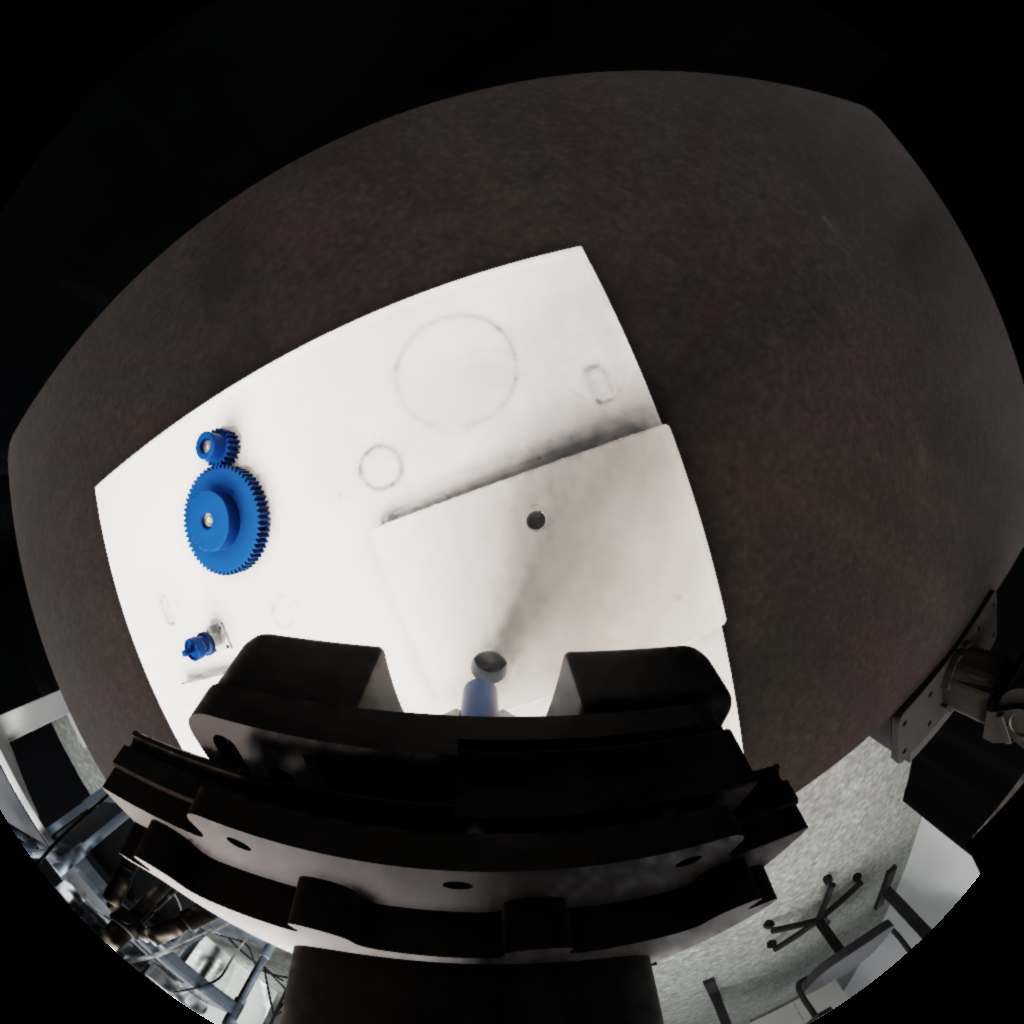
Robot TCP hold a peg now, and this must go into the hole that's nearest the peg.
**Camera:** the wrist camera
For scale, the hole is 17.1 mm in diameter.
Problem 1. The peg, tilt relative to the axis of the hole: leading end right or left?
Left

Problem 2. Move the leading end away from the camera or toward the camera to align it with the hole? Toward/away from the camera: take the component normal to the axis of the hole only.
Toward

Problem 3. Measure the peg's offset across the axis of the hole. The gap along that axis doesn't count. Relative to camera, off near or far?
Far

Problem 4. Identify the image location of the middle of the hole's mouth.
[489, 667]

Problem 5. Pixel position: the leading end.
[480, 693]

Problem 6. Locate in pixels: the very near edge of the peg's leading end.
[482, 678]

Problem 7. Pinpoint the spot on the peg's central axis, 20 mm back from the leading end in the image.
[479, 713]

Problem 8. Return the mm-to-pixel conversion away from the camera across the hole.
1.9

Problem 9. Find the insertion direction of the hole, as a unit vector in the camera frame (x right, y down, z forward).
[0.00, -0.02, 1.00]

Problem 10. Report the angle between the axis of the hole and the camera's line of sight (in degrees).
23.3 degrees

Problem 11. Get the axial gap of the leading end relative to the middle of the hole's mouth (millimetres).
12 mm

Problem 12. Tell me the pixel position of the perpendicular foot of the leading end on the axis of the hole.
[487, 678]

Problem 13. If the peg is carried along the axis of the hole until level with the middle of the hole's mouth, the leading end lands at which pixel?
[482, 682]

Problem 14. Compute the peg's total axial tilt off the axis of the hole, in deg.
3.8 degrees

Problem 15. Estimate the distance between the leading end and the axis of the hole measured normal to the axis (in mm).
9 mm
